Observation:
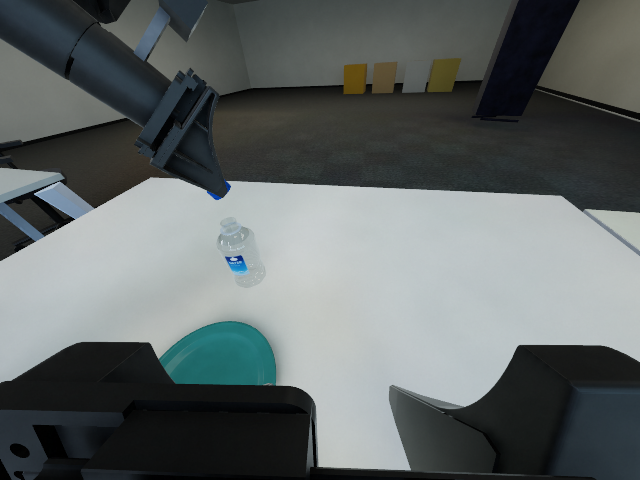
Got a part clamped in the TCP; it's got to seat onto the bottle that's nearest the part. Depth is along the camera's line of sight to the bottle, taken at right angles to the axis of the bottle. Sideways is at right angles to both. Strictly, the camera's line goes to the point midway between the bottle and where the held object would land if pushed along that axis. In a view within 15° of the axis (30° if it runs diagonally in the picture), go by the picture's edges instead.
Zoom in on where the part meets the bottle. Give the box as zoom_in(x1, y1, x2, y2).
zoom_in(190, 160, 290, 260)
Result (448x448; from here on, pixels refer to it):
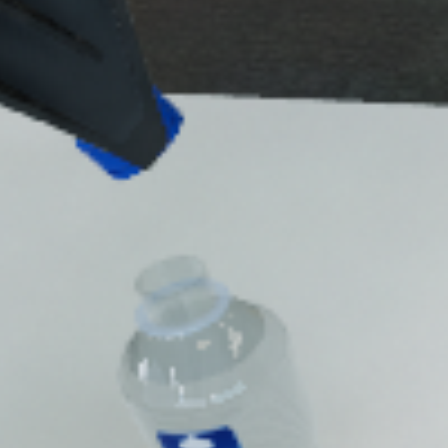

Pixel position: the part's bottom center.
(147, 145)

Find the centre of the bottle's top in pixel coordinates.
(170, 276)

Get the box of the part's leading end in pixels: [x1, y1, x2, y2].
[111, 110, 183, 180]

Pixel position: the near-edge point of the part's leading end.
(153, 162)

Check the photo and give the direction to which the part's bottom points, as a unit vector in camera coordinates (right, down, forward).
[0.46, 0.54, 0.70]

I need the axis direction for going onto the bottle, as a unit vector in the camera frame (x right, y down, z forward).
[0.05, 0.75, 0.66]

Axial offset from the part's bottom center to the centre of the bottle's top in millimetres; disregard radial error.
42.3 mm

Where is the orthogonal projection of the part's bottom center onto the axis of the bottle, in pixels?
(123, 165)

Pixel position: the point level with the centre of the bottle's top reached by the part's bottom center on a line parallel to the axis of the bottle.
(190, 254)

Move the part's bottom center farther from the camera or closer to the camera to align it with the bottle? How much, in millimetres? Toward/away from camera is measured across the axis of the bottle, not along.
Hard to tell from this view: probably between 20.0 mm closer and 7.0 mm closer. I'd look again from closer, or from another side.

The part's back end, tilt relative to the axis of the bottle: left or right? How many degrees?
left, 26 degrees

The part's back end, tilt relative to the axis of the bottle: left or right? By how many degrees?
left, 26 degrees

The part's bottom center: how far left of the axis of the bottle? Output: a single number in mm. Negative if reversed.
-8.8

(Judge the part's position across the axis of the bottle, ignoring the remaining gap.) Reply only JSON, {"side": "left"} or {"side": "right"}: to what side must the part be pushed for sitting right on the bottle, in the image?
{"side": "left"}
